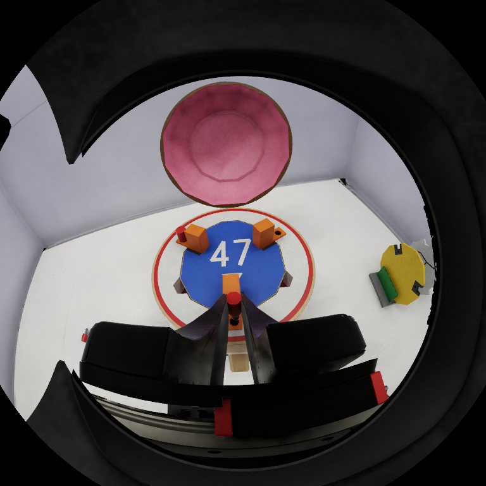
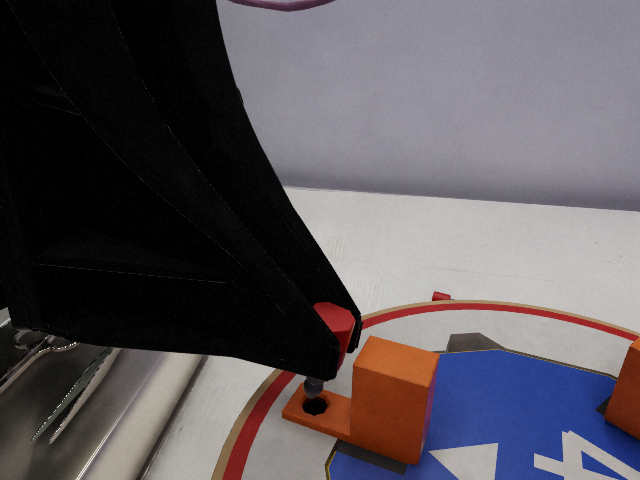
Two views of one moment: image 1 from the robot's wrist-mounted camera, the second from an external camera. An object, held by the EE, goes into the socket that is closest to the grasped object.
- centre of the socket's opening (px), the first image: (234, 321)
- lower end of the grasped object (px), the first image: (236, 319)
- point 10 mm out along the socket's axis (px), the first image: (233, 317)
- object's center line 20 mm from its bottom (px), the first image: (234, 306)
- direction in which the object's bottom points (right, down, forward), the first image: [0.04, 0.81, 0.59]
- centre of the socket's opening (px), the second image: (314, 403)
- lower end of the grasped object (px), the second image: (310, 395)
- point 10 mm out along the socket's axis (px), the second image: (314, 378)
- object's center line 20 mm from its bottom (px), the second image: (323, 347)
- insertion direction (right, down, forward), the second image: [-0.01, 0.90, 0.43]
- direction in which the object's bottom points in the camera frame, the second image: [-0.19, 0.85, 0.50]
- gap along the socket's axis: 4.8 mm
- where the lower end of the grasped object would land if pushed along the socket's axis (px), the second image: (310, 407)
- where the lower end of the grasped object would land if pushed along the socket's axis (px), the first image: (236, 321)

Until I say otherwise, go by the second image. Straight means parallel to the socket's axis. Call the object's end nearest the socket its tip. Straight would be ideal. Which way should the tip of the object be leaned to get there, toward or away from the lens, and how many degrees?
Toward the lens, 5°

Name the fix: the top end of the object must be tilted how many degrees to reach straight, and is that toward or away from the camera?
5 degrees away from the camera

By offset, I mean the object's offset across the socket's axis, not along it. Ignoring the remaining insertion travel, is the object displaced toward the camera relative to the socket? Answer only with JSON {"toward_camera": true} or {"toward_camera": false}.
{"toward_camera": true}

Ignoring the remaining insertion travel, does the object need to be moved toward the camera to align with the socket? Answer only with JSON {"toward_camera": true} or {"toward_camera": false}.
{"toward_camera": false}

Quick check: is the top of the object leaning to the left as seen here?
No.

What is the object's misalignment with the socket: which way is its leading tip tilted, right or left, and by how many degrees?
Left, 11 degrees

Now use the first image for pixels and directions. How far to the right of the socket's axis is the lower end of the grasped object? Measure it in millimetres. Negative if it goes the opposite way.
+2.1

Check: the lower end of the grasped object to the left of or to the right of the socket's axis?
right
